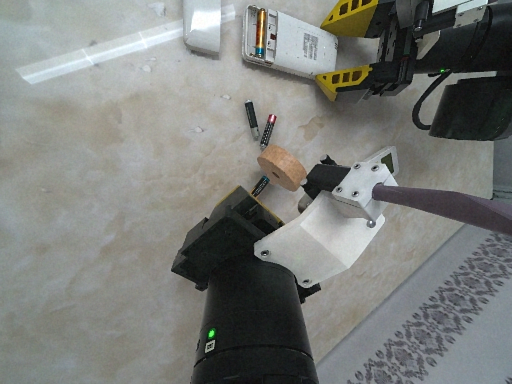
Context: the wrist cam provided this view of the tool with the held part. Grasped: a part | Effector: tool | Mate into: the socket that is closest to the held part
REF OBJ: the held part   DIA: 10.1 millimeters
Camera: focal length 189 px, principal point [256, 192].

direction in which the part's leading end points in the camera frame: [0.61, -0.79, 0.13]
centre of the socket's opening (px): [276, 175]

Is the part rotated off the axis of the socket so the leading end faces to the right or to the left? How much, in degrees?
3° left

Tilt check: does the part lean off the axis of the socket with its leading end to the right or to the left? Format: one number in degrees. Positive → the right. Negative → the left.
-3
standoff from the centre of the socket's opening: 7 mm
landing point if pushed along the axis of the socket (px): [270, 173]
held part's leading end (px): [266, 177]
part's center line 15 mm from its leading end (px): [258, 188]

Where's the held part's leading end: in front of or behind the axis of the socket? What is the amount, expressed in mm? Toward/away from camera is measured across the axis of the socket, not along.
Unclear from this view: somewhere between 5 mm behind and 23 mm behind. I'd look again from closer, or from another side.
